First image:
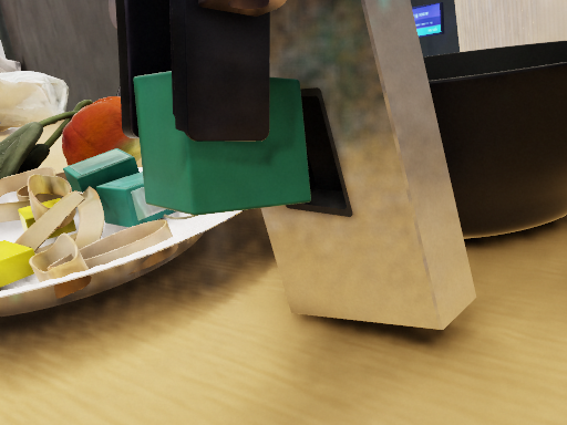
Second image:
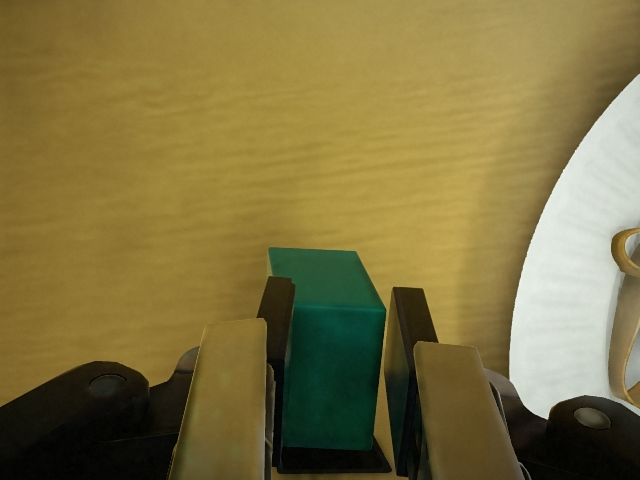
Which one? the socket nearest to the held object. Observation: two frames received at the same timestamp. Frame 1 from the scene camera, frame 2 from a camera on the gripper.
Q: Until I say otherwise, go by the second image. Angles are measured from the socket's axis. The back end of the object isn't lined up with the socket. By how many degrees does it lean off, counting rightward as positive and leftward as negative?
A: +3°
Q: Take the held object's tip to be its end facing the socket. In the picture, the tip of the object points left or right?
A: left
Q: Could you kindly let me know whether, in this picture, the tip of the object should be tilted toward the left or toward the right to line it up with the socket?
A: The tip should be tilted toward the right.
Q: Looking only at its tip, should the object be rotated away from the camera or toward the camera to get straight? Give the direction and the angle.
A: Toward the camera, 14°
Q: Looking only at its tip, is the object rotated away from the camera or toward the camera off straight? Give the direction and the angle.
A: Away from the camera, 14°
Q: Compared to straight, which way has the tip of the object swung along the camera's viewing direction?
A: Away from the camera
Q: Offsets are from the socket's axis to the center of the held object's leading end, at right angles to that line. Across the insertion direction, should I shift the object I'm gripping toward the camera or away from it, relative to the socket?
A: I should shift it away from the camera.
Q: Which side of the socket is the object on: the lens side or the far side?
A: the lens side
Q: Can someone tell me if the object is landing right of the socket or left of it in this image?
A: It's landing left of it.
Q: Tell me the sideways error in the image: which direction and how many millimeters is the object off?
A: Left, 2 mm
